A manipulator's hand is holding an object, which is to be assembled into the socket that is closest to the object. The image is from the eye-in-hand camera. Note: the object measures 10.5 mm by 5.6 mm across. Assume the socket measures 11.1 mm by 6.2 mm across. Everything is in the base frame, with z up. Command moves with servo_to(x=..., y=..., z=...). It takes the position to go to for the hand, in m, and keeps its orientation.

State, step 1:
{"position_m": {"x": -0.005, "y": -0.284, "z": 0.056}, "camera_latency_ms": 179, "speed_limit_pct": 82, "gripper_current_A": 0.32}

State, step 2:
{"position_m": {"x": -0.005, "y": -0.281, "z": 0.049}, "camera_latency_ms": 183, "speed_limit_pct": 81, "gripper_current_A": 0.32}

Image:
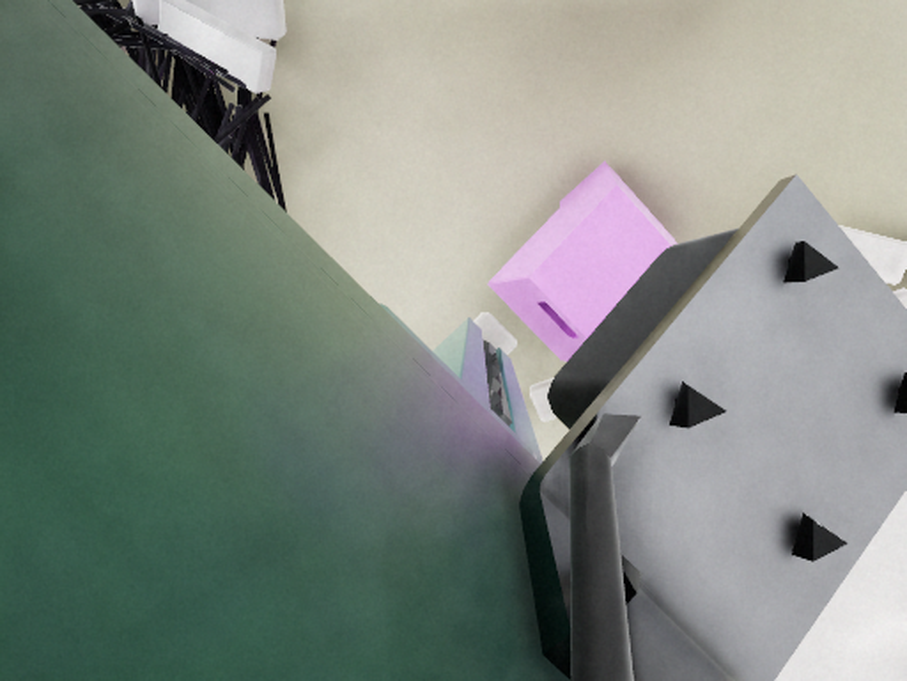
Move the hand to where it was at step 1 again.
servo_to(x=-0.005, y=-0.284, z=0.056)
